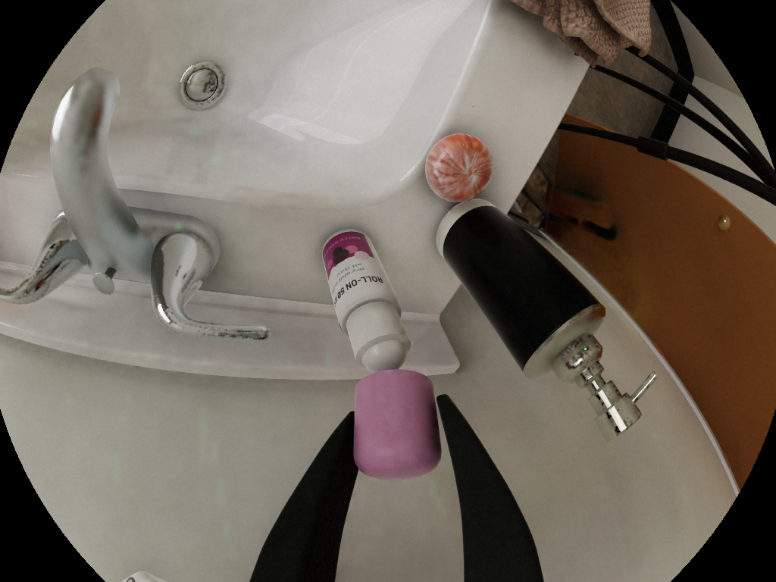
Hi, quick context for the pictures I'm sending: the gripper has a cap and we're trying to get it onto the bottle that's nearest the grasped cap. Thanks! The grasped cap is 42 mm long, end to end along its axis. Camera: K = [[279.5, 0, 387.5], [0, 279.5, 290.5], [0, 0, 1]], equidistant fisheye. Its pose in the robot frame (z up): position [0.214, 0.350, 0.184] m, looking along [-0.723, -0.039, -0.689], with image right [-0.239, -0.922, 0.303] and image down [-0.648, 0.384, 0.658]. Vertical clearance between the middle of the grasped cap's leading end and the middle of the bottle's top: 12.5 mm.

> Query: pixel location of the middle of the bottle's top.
(390,370)

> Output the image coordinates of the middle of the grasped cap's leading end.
(394,390)

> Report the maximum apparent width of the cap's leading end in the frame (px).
78 px

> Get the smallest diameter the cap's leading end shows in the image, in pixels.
39 px

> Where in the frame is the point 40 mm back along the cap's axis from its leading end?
(398,472)

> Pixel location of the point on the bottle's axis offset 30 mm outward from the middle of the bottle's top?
(411,423)

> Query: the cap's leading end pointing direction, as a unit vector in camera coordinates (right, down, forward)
[-0.03, -0.64, 0.77]

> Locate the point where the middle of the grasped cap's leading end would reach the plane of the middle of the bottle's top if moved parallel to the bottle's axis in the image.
(386,369)

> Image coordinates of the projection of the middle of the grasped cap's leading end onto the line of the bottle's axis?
(398,391)

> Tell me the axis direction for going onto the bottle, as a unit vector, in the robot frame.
[0.00, 0.00, -1.00]

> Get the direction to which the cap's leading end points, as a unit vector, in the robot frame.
[-0.14, -0.25, -0.96]

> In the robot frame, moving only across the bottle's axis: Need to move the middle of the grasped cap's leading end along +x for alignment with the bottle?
No

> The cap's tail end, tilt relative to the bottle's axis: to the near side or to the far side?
Near side

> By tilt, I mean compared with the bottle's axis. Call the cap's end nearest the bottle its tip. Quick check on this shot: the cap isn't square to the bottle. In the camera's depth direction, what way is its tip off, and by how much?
Away from the camera, 7°

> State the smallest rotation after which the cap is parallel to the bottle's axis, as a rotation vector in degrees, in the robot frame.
[14, -8, 0]

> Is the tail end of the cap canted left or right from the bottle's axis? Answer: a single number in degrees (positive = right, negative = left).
-15

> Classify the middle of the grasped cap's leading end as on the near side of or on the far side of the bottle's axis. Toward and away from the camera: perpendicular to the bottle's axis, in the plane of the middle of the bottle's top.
Near side

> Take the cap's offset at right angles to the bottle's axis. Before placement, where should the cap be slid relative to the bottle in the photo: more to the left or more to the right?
It should be slid more to the right.

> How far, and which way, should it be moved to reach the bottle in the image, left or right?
1.7 mm right
